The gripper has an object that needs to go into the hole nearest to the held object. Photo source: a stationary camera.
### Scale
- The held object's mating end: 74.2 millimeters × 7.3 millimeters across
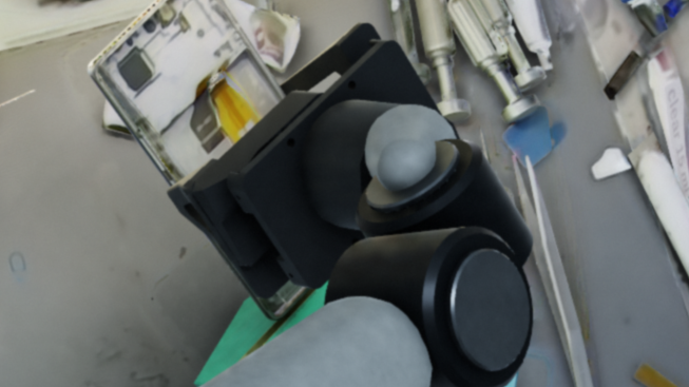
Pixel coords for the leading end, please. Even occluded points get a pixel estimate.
[322, 274]
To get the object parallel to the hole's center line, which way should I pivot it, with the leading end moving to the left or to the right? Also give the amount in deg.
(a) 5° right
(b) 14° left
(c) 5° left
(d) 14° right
a
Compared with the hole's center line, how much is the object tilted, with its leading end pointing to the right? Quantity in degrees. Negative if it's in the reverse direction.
-5
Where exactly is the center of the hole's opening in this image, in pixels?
[293, 308]
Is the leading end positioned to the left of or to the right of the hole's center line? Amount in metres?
0.0215 m right
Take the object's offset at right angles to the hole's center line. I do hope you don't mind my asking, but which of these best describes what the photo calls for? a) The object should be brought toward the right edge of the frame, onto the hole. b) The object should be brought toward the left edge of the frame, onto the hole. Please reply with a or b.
b
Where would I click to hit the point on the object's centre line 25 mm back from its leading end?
[295, 236]
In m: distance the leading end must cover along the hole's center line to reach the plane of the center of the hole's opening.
0.0028 m
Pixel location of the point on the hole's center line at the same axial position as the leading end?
[290, 303]
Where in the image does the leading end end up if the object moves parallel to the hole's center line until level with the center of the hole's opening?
[325, 278]
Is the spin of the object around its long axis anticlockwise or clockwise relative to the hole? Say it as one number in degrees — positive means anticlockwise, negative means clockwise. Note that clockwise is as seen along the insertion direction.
5
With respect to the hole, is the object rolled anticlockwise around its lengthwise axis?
Yes
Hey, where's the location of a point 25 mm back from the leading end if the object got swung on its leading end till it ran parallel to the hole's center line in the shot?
[290, 237]
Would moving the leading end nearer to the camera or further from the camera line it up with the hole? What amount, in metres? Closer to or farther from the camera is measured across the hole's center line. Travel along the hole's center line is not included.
0.0017 m nearer
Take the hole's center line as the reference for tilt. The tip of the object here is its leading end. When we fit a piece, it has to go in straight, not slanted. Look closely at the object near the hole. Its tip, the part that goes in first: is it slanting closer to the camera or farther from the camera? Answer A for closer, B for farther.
B
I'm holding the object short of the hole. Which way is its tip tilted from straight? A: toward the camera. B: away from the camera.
B
